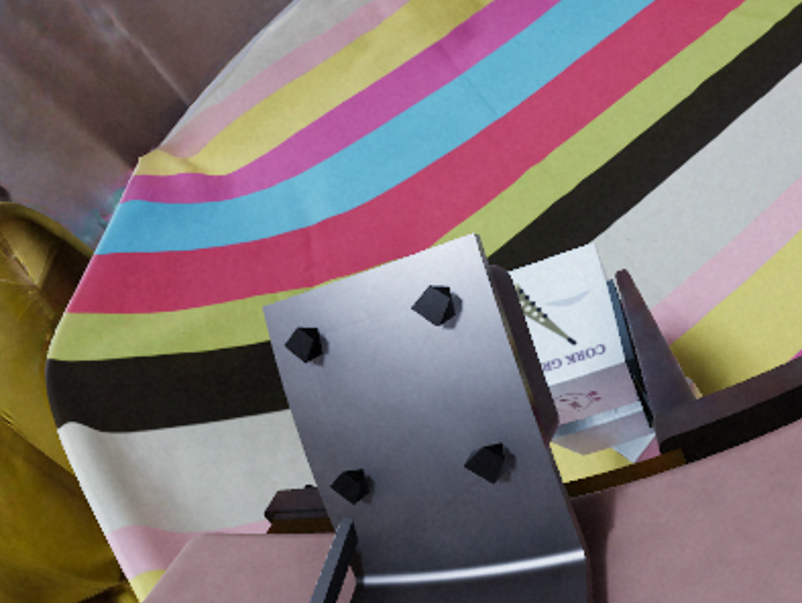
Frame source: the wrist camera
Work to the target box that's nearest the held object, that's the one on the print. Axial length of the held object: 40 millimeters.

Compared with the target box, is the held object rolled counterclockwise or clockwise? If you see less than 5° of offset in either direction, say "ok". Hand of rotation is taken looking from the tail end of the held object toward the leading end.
ok

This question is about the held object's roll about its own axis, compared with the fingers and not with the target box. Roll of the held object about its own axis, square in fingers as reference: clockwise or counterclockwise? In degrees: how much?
0.3° clockwise

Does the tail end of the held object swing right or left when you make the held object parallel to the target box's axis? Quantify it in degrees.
8.6° left

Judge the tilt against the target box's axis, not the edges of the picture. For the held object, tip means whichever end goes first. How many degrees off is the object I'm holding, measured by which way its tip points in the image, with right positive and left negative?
-8.6°

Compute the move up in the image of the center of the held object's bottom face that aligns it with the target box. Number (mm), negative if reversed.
0.6
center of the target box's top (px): (585, 367)
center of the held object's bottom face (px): (578, 364)
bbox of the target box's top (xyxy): [527, 294, 655, 441]
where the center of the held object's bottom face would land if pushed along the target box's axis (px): (584, 368)
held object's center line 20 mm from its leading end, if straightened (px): (554, 343)
